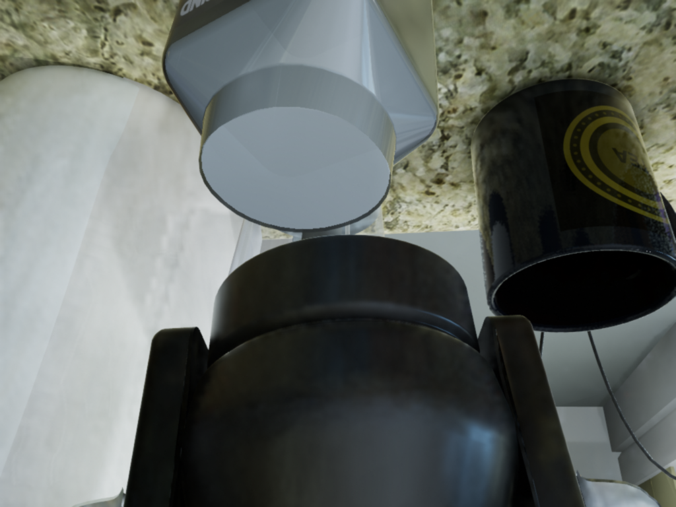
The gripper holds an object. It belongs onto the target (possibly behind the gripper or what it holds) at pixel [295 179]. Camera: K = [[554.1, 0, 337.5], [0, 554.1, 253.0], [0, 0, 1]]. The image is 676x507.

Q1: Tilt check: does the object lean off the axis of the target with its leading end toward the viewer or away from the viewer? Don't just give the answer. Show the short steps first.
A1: If it were straight, the object would be seen about 64° from end-on
It's seen about 59° from end-on
Its rear end leans 64 - 59 = 5° toward the viewer, so its leading end points away from the viewer
=> Away
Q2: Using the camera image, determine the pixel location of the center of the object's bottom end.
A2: (341, 310)
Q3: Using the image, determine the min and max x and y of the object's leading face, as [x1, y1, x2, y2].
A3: [214, 232, 466, 365]
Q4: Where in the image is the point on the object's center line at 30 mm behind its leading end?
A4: (350, 474)
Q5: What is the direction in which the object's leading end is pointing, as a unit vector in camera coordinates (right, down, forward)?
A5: [-0.05, -0.80, 0.60]
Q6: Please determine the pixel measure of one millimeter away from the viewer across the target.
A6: 2.9
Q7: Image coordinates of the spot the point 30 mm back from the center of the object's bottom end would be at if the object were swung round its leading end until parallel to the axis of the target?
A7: (332, 478)
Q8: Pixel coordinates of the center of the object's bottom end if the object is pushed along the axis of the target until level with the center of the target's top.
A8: (347, 181)
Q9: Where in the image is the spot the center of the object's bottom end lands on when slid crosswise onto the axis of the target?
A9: (281, 307)
